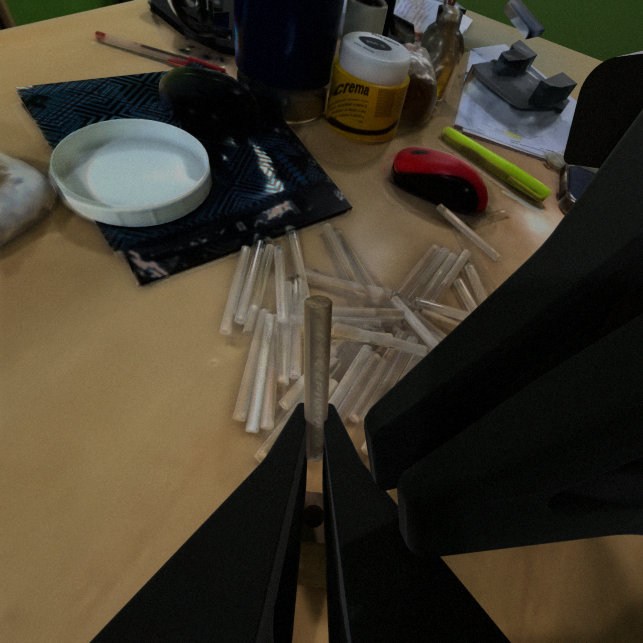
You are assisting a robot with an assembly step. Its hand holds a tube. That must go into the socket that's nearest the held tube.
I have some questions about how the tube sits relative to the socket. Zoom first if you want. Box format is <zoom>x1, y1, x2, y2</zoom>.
<zoom>180, 350, 410, 580</zoom>
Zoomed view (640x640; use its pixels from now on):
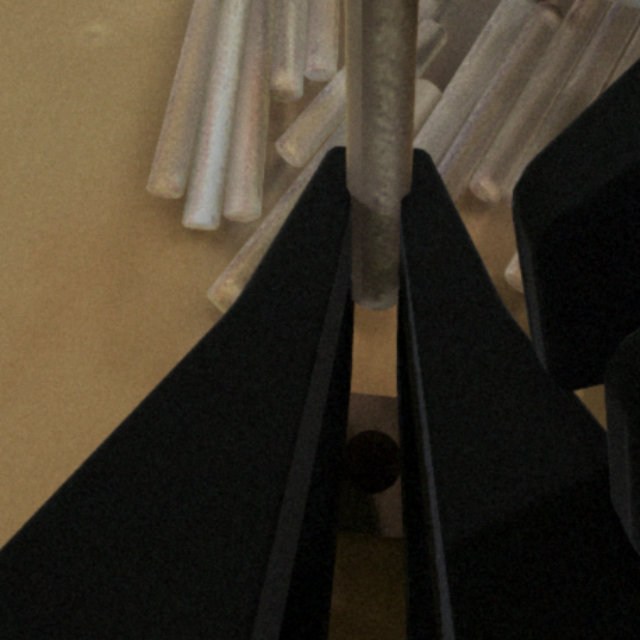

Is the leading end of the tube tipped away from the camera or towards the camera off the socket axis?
Towards

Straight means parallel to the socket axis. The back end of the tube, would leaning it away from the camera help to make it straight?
No

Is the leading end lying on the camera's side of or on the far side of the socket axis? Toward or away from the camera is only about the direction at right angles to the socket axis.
Far side

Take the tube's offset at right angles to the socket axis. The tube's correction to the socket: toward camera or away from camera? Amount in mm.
Toward camera, 6.0 mm.

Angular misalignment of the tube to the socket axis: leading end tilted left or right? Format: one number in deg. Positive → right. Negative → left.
1

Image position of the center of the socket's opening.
(371, 461)

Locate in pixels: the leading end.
(377, 287)

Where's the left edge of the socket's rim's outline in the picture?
(341, 460)

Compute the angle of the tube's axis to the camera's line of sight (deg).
38

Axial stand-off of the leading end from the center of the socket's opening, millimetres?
26.4 mm

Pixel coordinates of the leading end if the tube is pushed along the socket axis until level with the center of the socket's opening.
(372, 412)
